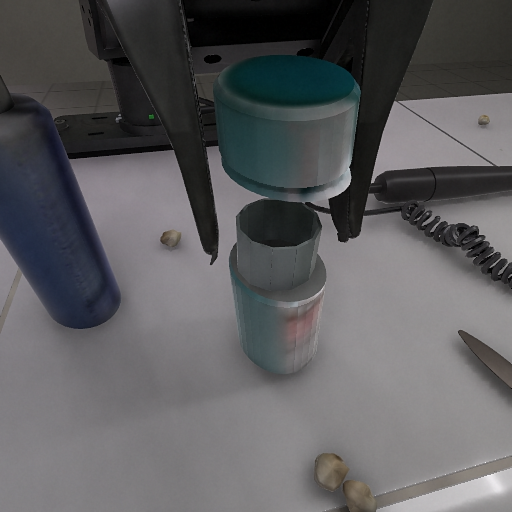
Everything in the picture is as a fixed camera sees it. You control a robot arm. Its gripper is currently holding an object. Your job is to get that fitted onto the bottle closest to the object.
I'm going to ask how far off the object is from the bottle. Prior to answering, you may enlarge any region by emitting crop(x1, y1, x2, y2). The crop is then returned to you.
crop(150, 20, 430, 300)
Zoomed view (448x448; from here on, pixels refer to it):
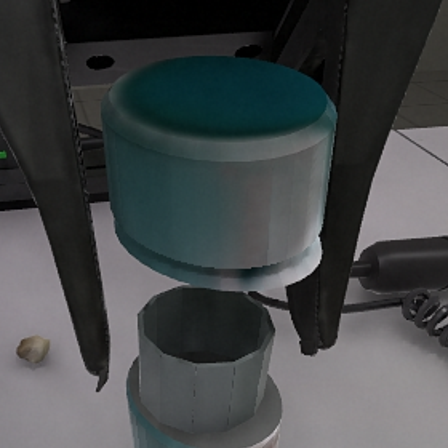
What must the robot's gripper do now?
Move the object 0.6 mm left and 3.2 mm to the far side. Then slide it straight on.
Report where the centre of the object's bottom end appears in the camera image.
(215, 228)
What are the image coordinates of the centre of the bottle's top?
(205, 322)
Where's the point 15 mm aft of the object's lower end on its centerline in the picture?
(221, 147)
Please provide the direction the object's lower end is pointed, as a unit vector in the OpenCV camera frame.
[-0.01, 0.73, 0.69]
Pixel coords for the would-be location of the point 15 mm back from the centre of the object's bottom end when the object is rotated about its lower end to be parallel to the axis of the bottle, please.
(221, 147)
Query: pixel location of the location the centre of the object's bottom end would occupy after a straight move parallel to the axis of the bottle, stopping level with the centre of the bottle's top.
(207, 331)
